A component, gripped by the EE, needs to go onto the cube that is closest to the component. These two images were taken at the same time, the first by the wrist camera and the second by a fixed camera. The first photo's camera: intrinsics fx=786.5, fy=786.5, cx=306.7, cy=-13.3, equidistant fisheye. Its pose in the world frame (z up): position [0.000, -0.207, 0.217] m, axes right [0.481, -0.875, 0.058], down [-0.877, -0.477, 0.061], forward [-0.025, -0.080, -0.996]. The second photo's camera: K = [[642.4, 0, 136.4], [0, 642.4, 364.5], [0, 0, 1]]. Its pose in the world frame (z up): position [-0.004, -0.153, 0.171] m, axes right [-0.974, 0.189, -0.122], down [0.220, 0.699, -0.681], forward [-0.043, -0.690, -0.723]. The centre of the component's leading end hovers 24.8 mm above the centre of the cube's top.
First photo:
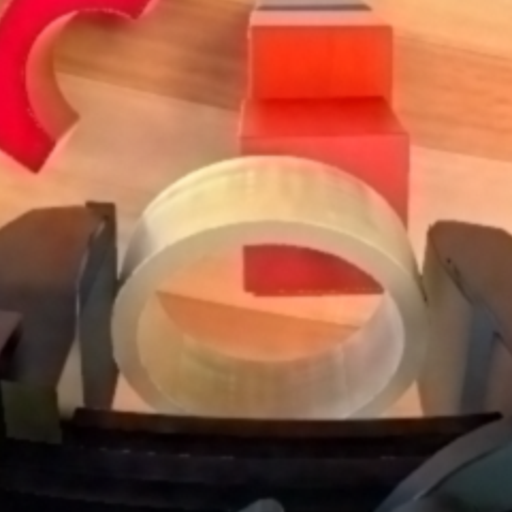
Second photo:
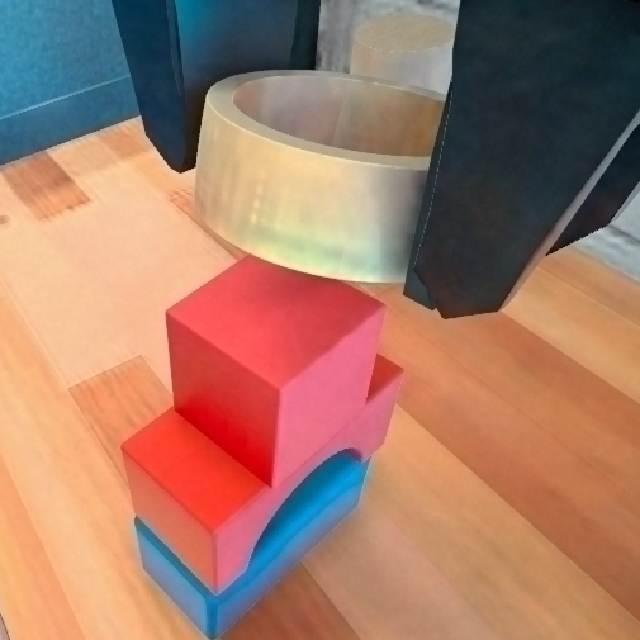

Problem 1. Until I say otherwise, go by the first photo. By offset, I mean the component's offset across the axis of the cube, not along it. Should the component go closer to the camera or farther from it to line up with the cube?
Farther
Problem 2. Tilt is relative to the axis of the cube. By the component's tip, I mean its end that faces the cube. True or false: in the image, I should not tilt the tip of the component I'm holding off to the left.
False
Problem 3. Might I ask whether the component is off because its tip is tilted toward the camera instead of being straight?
Yes
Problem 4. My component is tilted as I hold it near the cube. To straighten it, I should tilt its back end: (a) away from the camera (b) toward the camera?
b
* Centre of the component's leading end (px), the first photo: [269, 278]
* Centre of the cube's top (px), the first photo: [325, 217]
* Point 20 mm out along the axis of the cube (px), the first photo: [336, 263]
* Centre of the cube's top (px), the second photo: [273, 305]
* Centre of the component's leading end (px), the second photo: [328, 212]
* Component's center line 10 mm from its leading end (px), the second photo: [347, 145]
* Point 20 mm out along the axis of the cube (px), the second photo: [277, 214]
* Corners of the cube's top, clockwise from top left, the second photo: [162, 309], [267, 238], [390, 301], [280, 390]
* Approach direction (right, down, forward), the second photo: [0.12, 0.68, 0.72]
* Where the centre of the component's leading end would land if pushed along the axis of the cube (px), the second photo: [315, 331]
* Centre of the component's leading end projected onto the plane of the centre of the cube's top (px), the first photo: [267, 218]
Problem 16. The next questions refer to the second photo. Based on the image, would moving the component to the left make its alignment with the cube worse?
No
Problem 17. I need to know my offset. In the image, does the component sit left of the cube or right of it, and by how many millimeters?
Right of it, 7.8 mm
